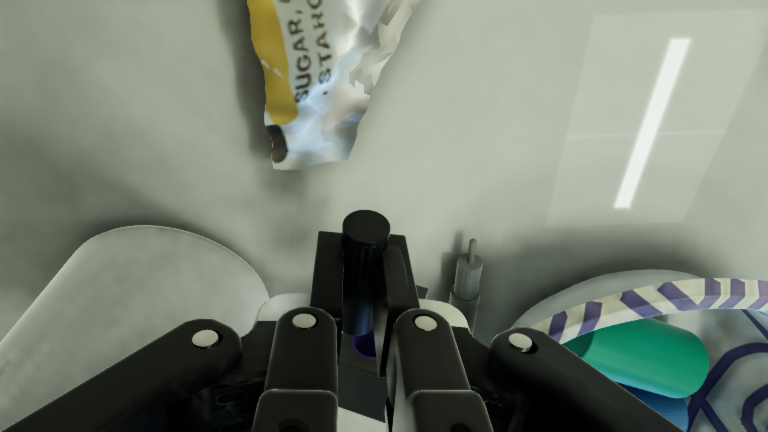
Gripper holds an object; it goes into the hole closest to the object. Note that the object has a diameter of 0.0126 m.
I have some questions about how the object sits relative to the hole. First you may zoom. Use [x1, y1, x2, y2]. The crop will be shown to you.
[240, 170, 480, 410]
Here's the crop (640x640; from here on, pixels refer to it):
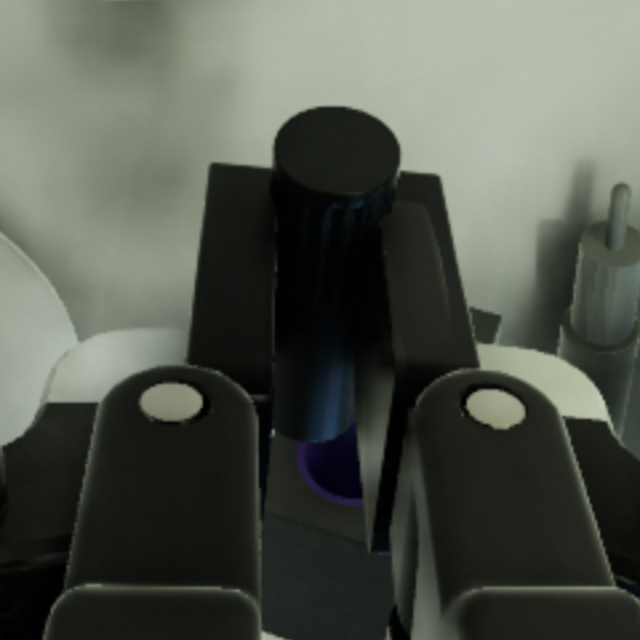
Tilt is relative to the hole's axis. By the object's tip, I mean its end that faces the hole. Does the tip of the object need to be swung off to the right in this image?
Yes.
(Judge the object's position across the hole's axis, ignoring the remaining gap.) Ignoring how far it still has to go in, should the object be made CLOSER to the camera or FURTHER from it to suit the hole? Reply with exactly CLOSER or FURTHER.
FURTHER
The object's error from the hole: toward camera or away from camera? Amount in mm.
Toward camera, 4.1 mm.
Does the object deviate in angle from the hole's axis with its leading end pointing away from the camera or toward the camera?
away
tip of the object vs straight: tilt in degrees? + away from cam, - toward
+3.9°
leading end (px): [309, 398]
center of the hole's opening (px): [355, 455]
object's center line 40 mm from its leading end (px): [336, 162]
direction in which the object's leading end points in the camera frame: [-0.11, 0.73, 0.68]
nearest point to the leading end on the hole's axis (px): [360, 373]
